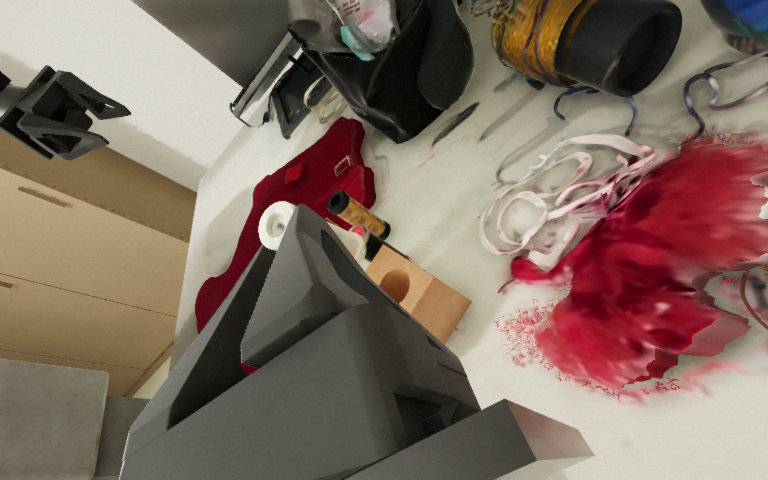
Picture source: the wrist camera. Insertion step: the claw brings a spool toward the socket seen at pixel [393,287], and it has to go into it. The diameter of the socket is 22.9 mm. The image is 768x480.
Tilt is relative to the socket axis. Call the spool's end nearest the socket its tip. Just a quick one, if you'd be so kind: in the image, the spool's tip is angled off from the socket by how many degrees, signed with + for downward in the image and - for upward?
-6°
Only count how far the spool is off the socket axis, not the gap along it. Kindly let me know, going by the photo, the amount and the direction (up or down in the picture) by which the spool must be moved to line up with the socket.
Down, 6.5 mm
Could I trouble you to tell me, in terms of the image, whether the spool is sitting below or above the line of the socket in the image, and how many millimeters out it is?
Above, 6.5 mm
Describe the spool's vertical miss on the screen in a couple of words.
Too far up
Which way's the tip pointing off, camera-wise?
Away from the camera.
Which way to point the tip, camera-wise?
Toward the camera.
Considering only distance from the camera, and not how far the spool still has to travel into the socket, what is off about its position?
It is too far from the camera
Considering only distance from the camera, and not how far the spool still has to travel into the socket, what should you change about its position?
Move it closer to the camera
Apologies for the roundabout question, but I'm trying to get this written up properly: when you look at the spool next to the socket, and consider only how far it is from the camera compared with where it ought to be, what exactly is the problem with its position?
It's too far from the camera
